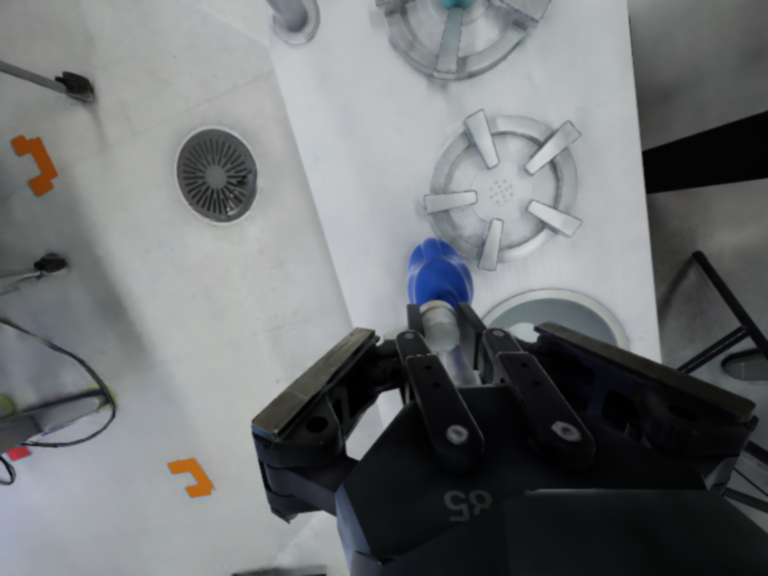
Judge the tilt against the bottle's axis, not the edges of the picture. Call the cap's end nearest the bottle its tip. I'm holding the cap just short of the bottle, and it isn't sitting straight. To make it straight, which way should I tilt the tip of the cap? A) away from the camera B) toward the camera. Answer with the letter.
A

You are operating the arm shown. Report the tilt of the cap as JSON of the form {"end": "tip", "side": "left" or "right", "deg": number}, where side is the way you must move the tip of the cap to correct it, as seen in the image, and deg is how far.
{"end": "tip", "side": "right", "deg": 4}

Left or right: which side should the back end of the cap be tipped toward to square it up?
Left

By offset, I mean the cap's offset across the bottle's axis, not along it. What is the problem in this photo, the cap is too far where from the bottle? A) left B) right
A

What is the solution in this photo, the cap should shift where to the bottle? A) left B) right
B
